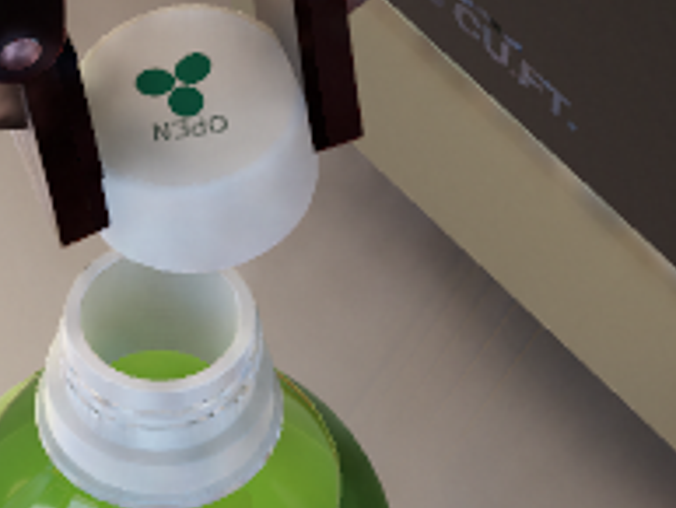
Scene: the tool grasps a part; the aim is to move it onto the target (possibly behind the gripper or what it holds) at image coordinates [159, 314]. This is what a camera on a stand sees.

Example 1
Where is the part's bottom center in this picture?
(199, 179)

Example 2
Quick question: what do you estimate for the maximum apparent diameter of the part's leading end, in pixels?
240 px

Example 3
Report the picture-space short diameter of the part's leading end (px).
193 px

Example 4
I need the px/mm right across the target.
7.7

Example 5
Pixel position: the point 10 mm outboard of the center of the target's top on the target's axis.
(160, 268)

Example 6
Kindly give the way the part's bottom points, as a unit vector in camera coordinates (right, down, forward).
[0.14, 0.52, 0.84]

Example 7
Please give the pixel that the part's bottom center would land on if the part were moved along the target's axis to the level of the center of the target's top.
(197, 312)

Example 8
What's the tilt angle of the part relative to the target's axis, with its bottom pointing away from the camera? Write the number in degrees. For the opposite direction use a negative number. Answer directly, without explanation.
+2

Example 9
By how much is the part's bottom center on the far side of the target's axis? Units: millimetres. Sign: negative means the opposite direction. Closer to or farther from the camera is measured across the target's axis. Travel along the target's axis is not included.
+0.4

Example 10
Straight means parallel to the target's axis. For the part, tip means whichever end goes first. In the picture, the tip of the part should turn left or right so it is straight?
left

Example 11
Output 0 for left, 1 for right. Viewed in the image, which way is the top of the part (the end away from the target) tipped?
0
